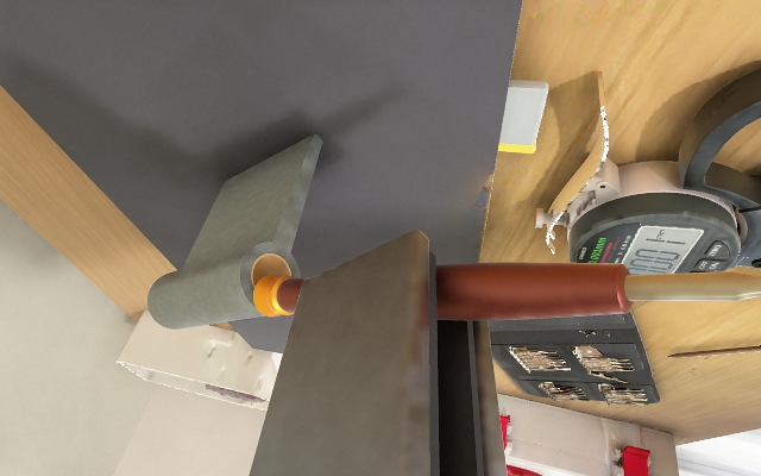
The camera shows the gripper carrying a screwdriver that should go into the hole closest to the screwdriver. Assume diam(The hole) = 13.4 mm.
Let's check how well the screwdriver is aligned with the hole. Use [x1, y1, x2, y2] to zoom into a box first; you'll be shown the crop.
[170, 230, 340, 400]
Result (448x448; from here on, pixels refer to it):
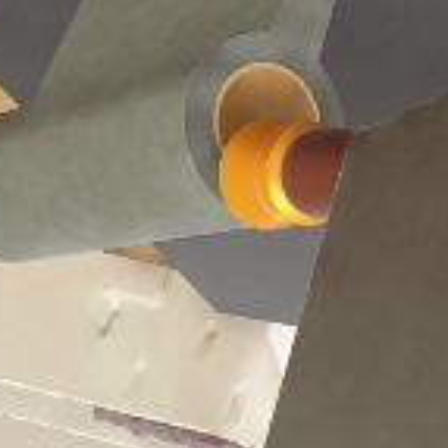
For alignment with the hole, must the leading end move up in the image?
yes
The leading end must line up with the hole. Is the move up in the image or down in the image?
up
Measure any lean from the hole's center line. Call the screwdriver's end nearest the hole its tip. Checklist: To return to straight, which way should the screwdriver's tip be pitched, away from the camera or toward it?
The tip should be pitched 6° toward the camera.
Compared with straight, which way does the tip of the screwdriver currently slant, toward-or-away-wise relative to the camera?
Away from the camera
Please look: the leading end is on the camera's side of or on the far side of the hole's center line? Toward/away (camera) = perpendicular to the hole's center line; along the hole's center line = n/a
camera's side
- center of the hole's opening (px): [269, 125]
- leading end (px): [266, 173]
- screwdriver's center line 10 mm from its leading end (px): [318, 172]
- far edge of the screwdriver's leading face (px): [312, 163]
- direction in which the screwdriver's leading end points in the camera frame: [-0.70, 0.10, 0.70]
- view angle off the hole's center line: 37°
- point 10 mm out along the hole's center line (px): [324, 111]
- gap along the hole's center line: 6.4 mm
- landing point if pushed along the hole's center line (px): [231, 181]
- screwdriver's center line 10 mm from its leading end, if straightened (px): [325, 162]
